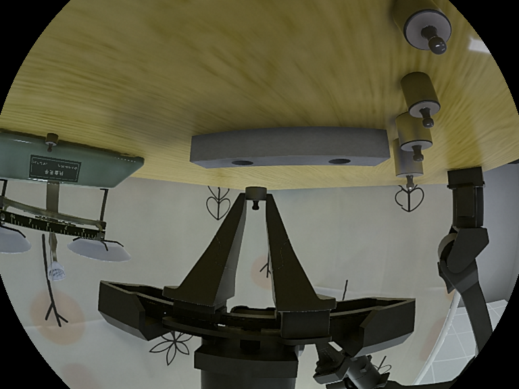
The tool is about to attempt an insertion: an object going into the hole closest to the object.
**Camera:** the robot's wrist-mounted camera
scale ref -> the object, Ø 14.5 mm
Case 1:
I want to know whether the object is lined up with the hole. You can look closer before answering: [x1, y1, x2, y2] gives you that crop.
[210, 130, 310, 230]
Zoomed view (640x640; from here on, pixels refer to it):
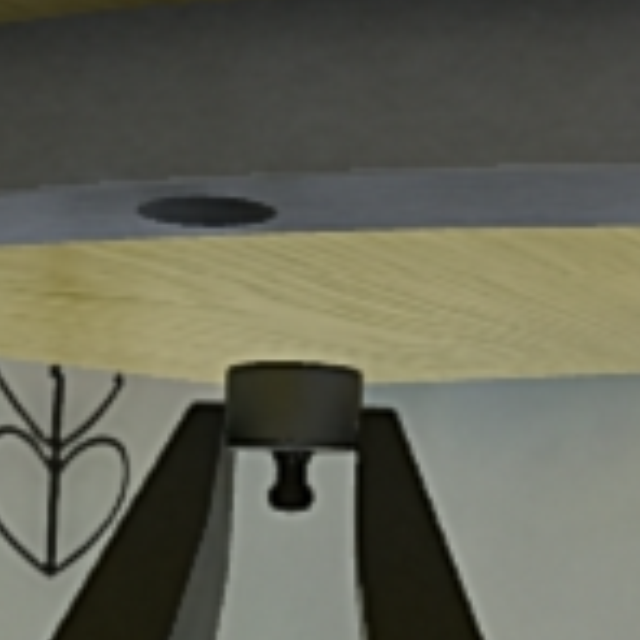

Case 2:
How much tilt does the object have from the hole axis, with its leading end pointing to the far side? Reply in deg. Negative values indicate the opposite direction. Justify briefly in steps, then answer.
If it were straight, the object would be seen about 85° from end-on
It's seen about 83° from end-on
Its back end leans 85 - 83 = 2° to the near side, so its leading end points to the far side
=> 2

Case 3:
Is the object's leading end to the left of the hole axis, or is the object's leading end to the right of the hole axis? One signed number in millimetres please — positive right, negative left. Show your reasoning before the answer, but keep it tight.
Leading end at (294, 369), hole at (206, 212)
Gap along the axis ≈ 17.2 mm
Pushed straight in, it lands at (297, 209)
Its miss has a component of 90.2 px right
Scale that way ≈ 9.32 px/mm
Offset = 90.2 / 9.32 = 9.7 mm
=> 9.7

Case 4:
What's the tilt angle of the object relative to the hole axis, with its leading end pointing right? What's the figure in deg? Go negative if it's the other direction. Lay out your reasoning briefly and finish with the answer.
Leading end at (294, 369)
10 mm back along its center line: (291, 463)
If it were straight, that would be at (293, 464)
The difference has a component of 2.0 px left
At about 9.6 px/mm, that's 2.0 / 9.6 = 0.2 mm
Its back end leans asin(0.2 / 10) = 1° that way, so its leading end points right
=> 1

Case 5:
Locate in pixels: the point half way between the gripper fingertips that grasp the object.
(308, 415)

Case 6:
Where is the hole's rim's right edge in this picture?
(277, 213)

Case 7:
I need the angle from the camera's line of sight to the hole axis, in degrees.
77 degrees

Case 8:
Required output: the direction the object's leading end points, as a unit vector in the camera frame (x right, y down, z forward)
[0.03, -1.00, 0.09]
